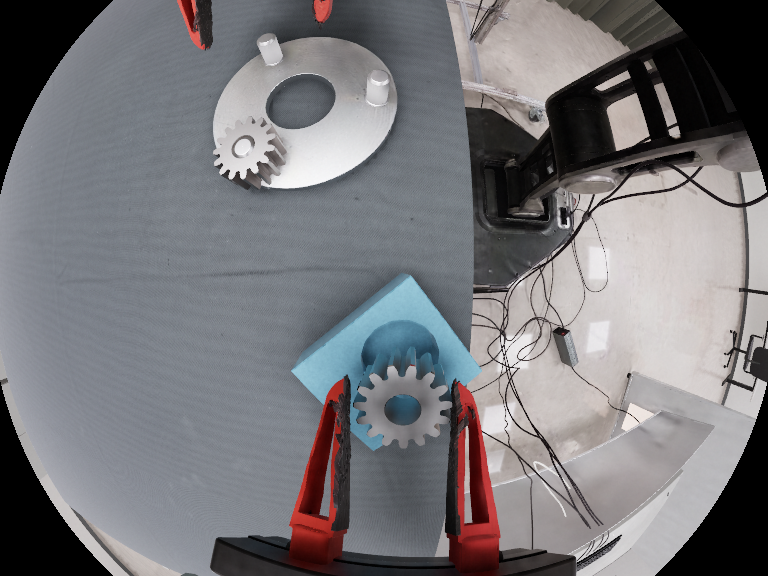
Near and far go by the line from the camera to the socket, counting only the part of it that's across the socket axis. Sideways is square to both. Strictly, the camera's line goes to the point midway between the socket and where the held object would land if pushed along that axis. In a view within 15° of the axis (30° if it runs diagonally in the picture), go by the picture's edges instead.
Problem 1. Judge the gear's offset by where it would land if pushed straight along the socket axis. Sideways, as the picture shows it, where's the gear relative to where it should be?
Too far left
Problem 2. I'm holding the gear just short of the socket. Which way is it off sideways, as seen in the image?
Left.
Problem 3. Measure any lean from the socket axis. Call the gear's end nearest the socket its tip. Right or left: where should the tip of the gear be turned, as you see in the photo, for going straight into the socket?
left
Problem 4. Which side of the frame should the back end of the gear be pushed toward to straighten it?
Right
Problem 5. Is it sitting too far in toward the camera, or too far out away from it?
Too far out away from it
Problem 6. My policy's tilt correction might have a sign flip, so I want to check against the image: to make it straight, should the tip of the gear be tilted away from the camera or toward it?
The tip should be tilted toward the camera.
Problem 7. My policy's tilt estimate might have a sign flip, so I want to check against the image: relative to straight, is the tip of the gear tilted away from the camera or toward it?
The tip is tilted away from the camera.
